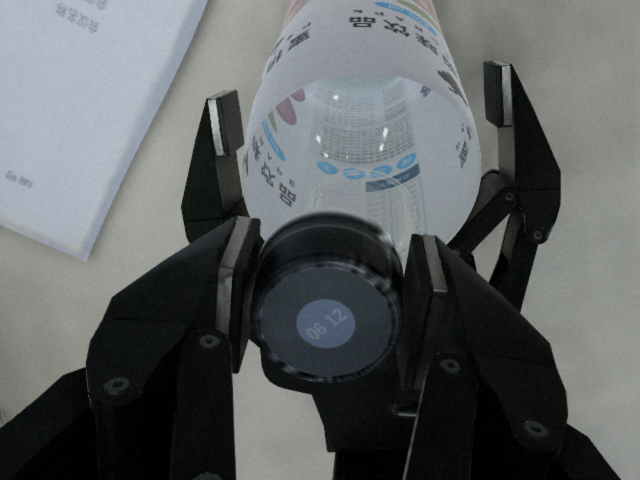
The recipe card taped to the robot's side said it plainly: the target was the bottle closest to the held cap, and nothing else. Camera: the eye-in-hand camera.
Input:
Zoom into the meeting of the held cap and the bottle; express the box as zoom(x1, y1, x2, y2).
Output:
zoom(180, 100, 520, 440)
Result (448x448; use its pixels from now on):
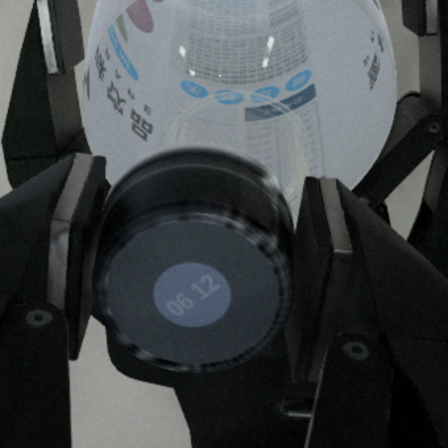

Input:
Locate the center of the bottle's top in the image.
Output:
[236, 216]

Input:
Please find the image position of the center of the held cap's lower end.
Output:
[197, 227]

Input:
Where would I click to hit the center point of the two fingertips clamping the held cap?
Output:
[197, 233]

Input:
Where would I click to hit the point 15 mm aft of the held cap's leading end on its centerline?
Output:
[194, 276]

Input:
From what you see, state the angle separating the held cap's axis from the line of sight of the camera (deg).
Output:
30 degrees

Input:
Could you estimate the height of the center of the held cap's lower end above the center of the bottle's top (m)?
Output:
0.004 m

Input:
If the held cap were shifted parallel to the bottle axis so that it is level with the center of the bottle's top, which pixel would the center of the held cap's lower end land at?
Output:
[198, 211]

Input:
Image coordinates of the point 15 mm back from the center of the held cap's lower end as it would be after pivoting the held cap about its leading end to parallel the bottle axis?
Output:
[193, 285]

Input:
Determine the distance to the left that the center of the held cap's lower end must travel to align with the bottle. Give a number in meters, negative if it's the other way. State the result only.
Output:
-0.007

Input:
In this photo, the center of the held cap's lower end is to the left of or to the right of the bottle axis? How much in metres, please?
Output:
Left, 0.007 m

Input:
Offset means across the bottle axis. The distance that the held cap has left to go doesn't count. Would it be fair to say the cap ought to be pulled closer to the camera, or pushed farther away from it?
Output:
pushed

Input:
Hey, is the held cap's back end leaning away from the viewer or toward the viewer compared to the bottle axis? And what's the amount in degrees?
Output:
Toward, 6 degrees

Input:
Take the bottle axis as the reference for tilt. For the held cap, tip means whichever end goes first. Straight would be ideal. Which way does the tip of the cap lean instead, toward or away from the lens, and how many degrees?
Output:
Away from the lens, 6°
